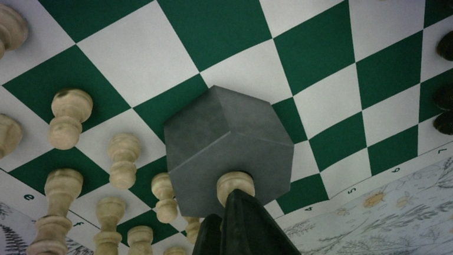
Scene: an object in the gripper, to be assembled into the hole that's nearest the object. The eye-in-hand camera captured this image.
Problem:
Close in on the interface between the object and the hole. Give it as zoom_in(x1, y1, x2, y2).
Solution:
zoom_in(170, 140, 270, 240)
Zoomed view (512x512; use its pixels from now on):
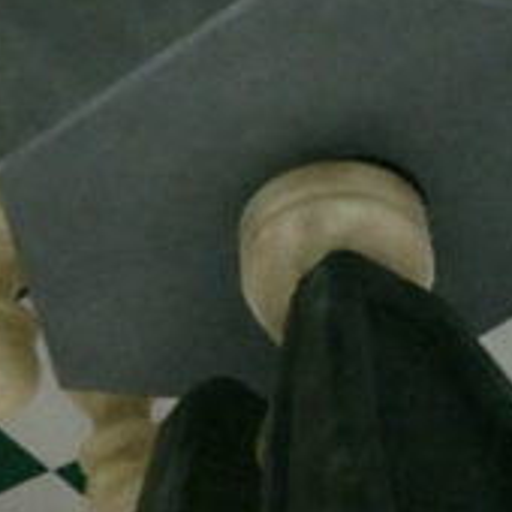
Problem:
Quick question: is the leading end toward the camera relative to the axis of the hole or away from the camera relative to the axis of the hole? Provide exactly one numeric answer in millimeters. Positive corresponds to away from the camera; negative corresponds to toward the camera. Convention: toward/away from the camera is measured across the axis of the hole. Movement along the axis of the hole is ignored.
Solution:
-2.5
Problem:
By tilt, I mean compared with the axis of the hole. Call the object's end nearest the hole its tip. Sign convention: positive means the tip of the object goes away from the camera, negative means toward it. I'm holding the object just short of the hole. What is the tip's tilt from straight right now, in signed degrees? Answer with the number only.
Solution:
7
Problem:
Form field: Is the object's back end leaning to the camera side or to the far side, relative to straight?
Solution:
The back end leans 7° to the camera side.
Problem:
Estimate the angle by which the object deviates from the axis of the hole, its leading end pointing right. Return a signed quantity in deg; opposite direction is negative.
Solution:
8
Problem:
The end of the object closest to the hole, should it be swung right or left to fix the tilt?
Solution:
It should be swung left.
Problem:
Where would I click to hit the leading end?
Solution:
[332, 225]
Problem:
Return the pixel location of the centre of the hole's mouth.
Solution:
[333, 222]
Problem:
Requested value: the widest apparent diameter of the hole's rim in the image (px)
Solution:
192 px
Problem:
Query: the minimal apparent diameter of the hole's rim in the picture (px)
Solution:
119 px
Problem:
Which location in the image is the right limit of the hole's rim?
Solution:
[425, 193]
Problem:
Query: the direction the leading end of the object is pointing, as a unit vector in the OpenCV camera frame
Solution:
[-0.05, -0.57, 0.82]
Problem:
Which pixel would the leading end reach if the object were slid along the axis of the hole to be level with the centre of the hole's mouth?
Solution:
[326, 207]
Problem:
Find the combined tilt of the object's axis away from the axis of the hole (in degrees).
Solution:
11°
